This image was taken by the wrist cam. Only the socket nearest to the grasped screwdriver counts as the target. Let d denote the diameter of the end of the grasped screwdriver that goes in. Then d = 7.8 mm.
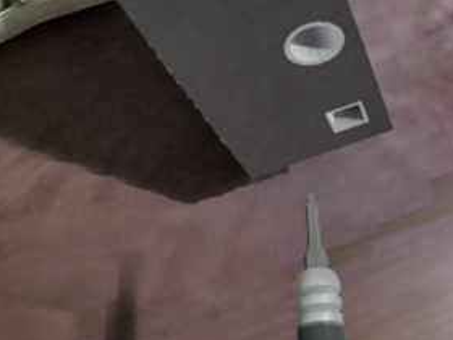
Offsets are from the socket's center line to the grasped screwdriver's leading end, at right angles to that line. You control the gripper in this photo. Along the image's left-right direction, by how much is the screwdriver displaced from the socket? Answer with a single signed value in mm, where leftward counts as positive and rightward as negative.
+8.1 mm
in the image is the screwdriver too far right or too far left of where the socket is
too far left
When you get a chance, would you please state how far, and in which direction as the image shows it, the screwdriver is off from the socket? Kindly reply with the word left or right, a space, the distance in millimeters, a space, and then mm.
left 8.1 mm
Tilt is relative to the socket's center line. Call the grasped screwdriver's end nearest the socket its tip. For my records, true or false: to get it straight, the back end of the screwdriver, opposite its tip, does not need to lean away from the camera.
True
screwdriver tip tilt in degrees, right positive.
9.2
